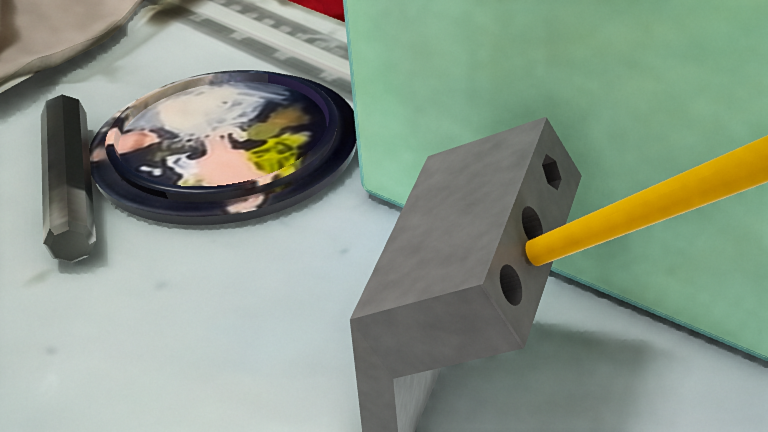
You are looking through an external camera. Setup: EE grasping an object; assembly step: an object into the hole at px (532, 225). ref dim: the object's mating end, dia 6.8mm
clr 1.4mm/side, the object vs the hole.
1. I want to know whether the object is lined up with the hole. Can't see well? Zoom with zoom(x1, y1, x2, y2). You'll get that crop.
zoom(440, 190, 600, 350)
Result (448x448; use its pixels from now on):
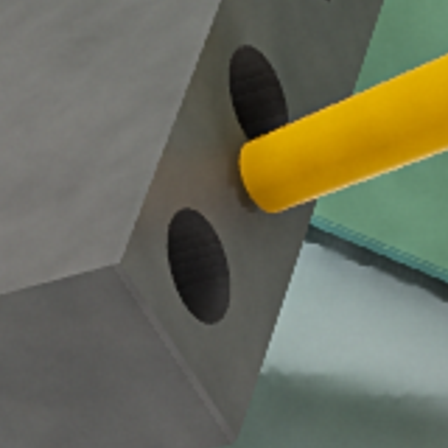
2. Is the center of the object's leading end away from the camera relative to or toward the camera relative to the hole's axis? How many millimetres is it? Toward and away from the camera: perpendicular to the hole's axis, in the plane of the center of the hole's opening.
toward, 5.9 mm
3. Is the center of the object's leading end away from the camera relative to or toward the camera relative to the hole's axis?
toward
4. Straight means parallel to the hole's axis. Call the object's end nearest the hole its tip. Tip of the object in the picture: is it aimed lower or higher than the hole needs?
lower
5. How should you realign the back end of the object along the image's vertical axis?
Tilt it down
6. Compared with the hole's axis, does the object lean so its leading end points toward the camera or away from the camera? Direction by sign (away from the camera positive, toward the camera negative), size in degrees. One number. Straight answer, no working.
3.0
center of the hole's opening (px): (258, 100)
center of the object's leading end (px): (262, 177)
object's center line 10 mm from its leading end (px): (362, 137)
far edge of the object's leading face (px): (280, 171)
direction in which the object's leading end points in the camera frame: [-0.74, 0.34, 0.58]
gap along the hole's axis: 1.4 mm
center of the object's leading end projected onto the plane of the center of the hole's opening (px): (248, 181)
